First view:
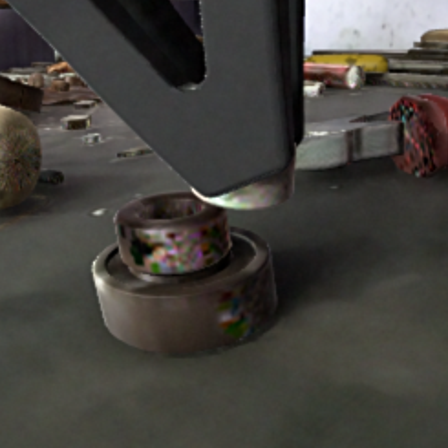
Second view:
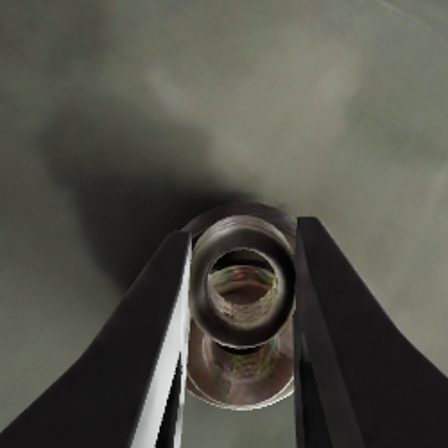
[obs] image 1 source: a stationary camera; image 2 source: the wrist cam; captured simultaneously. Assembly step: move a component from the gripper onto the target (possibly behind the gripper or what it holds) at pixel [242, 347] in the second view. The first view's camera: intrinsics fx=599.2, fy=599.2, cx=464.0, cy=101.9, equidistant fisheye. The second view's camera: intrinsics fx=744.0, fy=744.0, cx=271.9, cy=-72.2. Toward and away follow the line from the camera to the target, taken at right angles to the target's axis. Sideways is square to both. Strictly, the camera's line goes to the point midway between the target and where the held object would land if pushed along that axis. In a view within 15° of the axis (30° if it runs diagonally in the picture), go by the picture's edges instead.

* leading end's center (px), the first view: x=242, y=193
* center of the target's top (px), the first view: x=169, y=206
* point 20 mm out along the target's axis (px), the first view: x=157, y=82
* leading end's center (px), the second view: x=242, y=269
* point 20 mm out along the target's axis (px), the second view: x=242, y=432
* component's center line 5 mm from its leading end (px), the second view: x=242, y=279
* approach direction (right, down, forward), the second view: [-0.04, 0.02, 1.00]
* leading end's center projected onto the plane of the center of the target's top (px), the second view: x=242, y=262
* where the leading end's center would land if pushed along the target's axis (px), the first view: x=244, y=208
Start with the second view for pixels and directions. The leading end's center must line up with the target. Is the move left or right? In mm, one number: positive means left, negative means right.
0.0
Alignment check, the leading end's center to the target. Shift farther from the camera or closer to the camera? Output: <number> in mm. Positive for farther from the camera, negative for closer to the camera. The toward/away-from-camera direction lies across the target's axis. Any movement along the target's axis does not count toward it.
12.9
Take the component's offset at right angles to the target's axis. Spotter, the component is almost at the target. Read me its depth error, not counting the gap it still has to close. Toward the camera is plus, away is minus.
+12.9 mm
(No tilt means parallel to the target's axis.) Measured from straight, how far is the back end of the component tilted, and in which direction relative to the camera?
8.0°, toward the camera
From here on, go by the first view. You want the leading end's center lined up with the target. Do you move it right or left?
left
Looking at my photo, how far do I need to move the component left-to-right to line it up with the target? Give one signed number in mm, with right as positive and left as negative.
-11.9 mm
